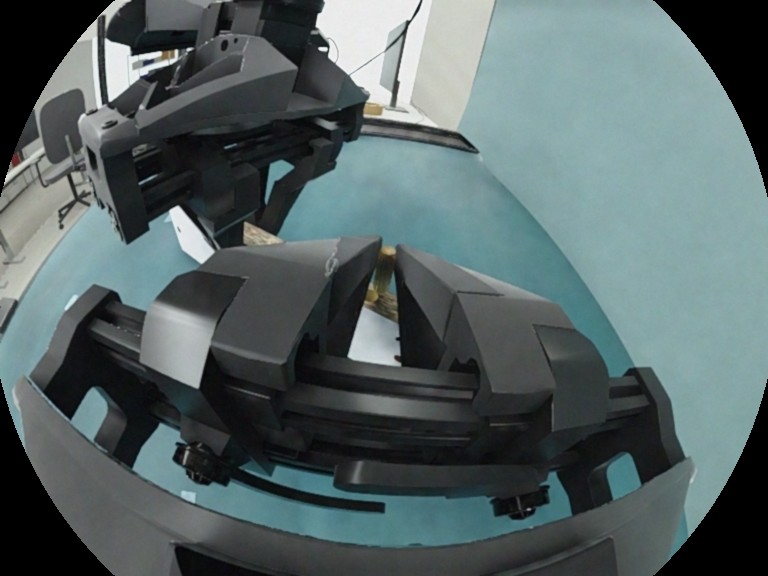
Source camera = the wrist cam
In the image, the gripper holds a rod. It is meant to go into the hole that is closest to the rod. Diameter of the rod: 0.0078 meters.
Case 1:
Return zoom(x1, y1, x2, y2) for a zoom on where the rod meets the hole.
zoom(320, 210, 420, 310)
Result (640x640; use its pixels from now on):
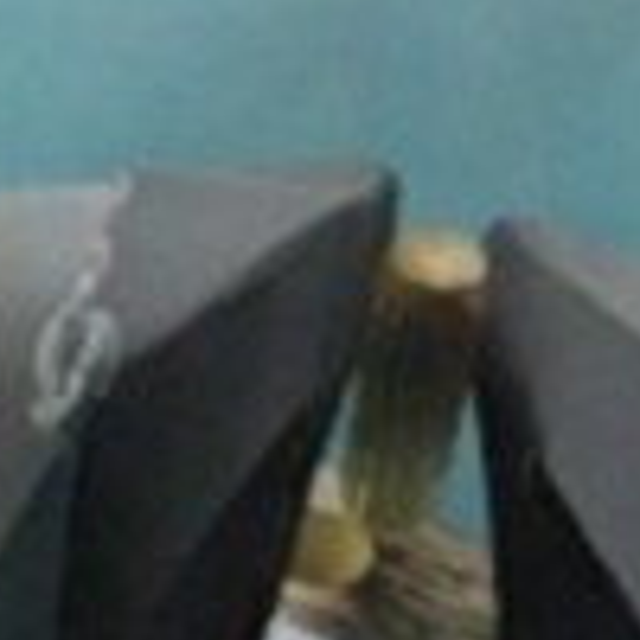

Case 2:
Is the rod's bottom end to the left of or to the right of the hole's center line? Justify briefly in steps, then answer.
Leading end at (386, 514), hole at (316, 547)
Gap along the axis ≈ 3.3 mm
Pushed straight in, it lands at (379, 544)
Its miss has a component of 61.0 px to the right
Scale that way ≈ 13.36 px/mm
Offset = 61.0 / 13.36 = 4.6 mm
Answer: right

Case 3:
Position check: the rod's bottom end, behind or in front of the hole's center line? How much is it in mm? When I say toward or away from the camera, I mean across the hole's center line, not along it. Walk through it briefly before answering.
Leading end at (386, 514), hole at (316, 547)
Gap along the axis ≈ 3.3 mm
Pushed straight in, it lands at (379, 544)
Its miss has a component of 15.8 px away from the viewer
Scale that way ≈ 9.84 px/mm
Offset = 15.8 / 9.84 = 1.6 mm
Answer: behind, 1.6 mm
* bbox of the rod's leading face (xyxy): [338, 479, 434, 551]
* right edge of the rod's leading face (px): (434, 523)
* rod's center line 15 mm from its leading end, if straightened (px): (419, 364)
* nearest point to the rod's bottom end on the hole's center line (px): (322, 517)
